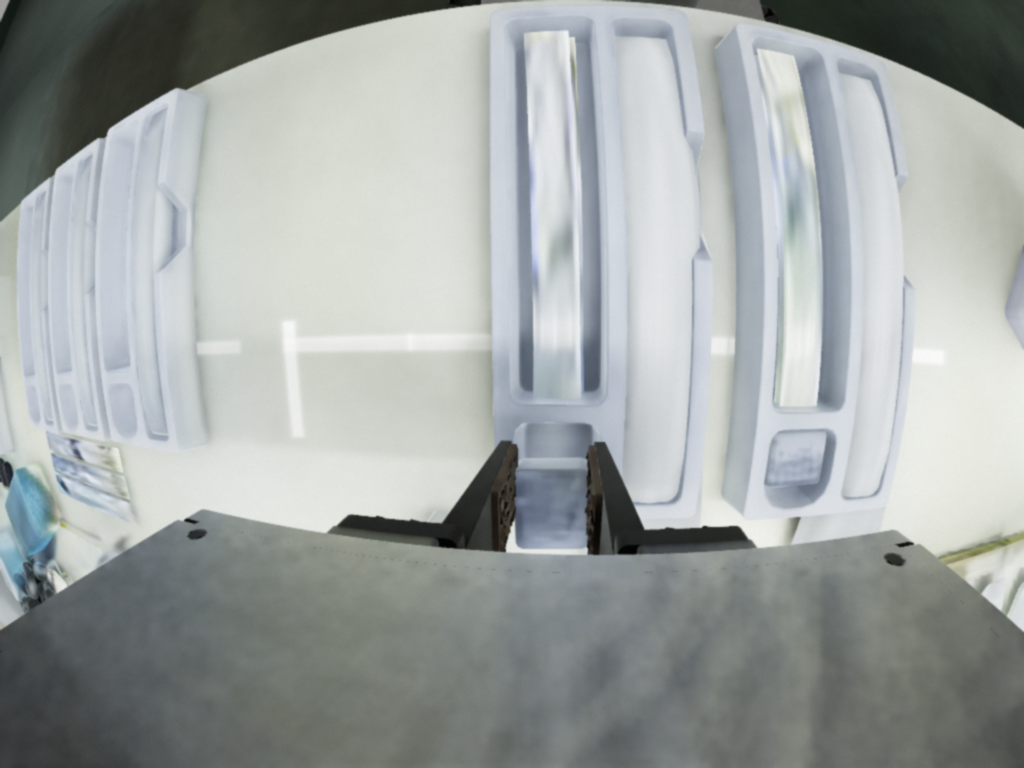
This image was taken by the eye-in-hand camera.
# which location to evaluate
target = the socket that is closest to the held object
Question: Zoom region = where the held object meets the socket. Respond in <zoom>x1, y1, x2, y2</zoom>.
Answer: <zoom>490, 360, 660, 530</zoom>
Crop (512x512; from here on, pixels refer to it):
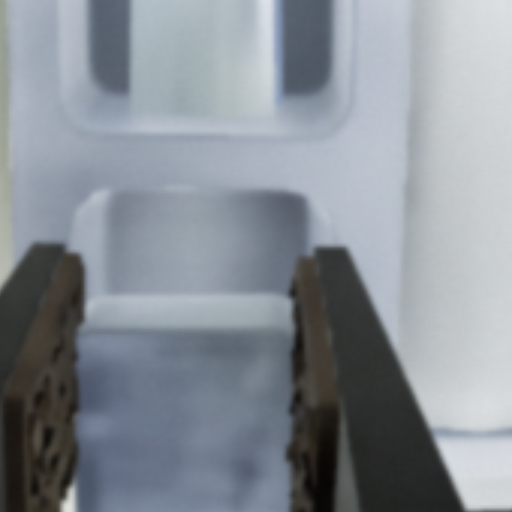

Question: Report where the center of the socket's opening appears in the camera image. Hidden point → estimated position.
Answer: [200, 311]

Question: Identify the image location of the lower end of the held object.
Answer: [191, 407]

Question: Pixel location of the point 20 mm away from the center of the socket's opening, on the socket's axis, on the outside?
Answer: [194, 365]

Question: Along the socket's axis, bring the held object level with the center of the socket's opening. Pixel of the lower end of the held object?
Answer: [197, 356]

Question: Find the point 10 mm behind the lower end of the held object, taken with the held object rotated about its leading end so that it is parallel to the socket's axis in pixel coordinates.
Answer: [187, 440]

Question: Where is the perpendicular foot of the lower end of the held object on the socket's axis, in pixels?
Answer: [194, 359]

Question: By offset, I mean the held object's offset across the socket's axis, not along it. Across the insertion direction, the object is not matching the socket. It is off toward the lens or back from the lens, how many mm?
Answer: Back from the lens, 6.9 mm.

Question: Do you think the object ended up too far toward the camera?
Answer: No

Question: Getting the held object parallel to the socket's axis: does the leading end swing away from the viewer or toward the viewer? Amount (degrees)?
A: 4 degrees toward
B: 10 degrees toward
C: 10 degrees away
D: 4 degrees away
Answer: A

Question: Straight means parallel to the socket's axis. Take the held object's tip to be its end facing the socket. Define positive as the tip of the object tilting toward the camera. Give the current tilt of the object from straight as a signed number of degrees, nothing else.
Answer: -4

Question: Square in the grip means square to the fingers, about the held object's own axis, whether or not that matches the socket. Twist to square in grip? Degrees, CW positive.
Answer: +2°

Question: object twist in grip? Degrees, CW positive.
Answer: -2°
